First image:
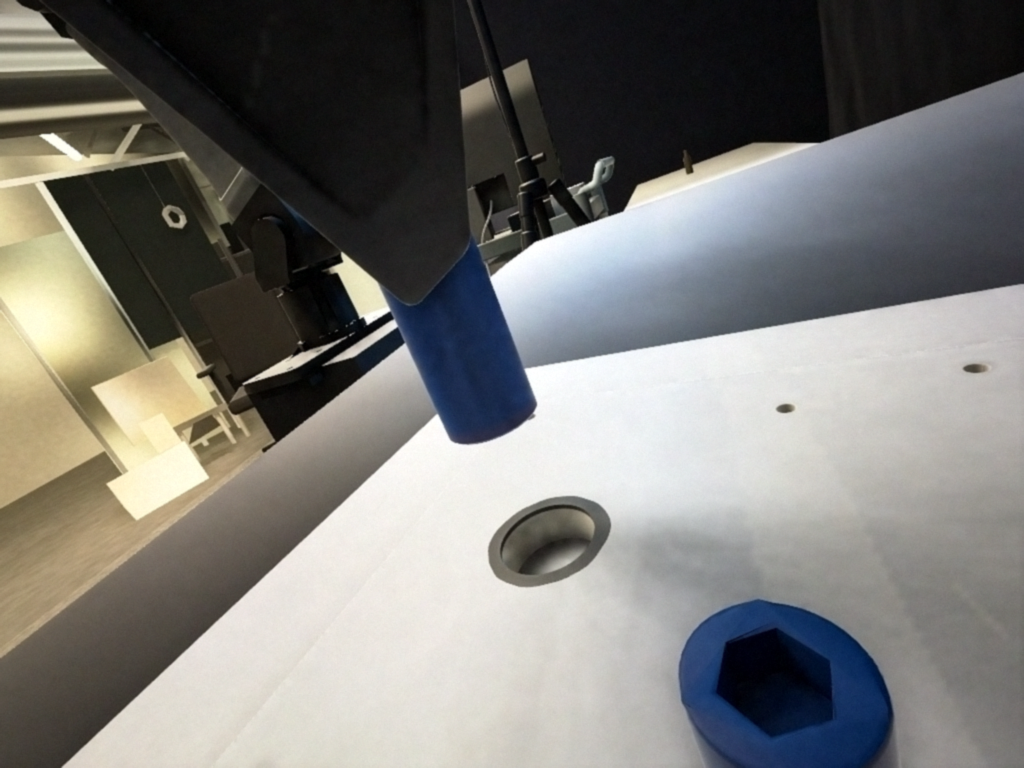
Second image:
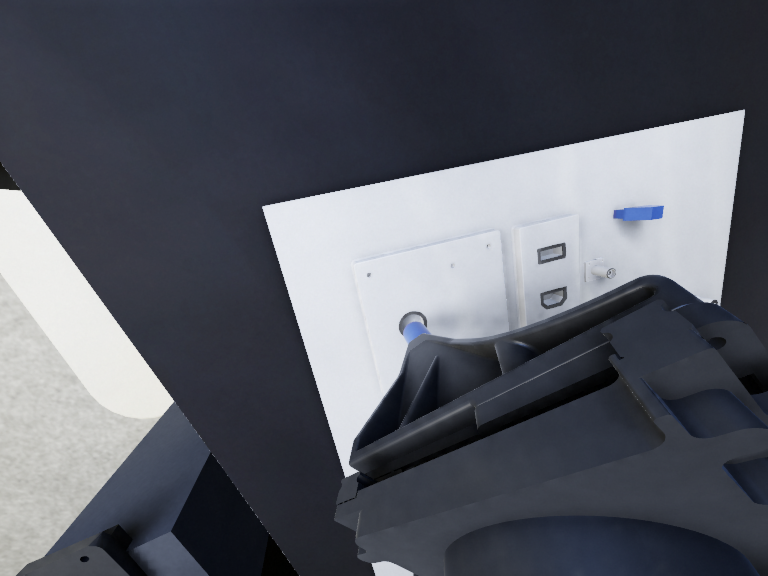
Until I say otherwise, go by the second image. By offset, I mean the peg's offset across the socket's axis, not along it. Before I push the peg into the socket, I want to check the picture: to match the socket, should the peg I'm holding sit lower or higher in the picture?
lower
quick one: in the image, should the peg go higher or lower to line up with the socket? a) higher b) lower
b
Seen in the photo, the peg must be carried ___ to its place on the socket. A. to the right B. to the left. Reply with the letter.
A
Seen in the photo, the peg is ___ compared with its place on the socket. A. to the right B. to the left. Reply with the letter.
B
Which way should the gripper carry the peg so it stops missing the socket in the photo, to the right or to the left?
It should carry it to the right.
